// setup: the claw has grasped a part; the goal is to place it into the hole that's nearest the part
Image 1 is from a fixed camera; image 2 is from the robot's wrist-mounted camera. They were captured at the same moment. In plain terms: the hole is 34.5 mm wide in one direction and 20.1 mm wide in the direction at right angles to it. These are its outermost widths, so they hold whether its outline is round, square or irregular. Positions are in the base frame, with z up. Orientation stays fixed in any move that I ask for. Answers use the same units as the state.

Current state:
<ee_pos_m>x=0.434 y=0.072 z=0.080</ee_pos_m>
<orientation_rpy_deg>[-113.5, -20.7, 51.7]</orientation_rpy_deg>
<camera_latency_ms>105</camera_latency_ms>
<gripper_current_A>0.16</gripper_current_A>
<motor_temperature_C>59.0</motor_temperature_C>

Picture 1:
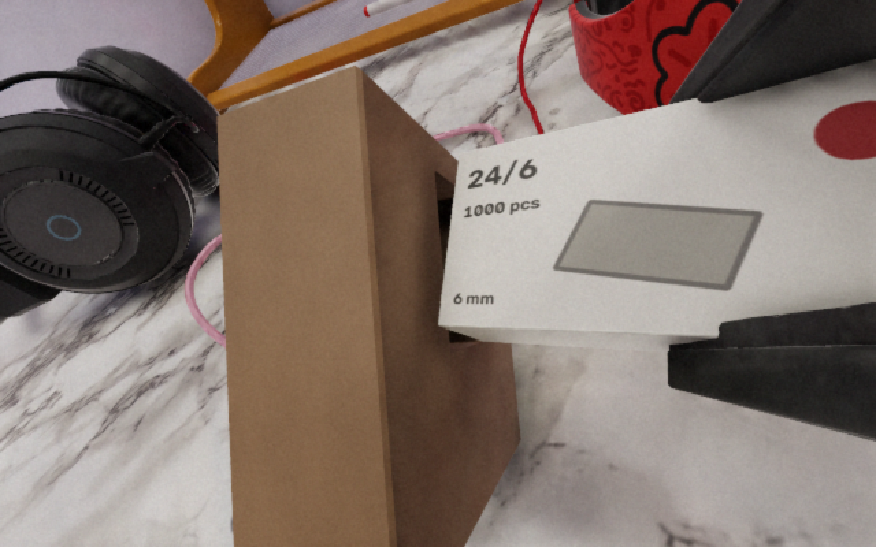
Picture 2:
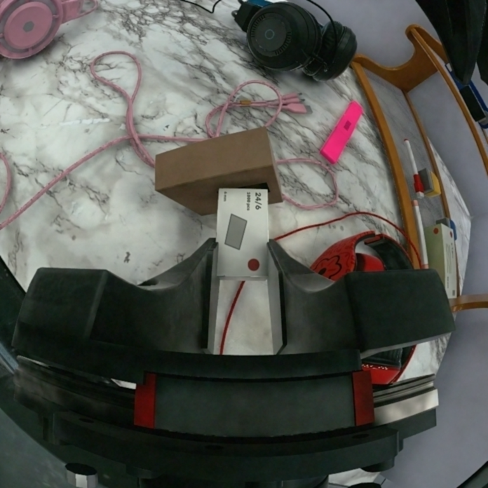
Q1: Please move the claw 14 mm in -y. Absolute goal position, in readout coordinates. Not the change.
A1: x=0.434 y=0.058 z=0.080
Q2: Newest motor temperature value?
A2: 59.0 C
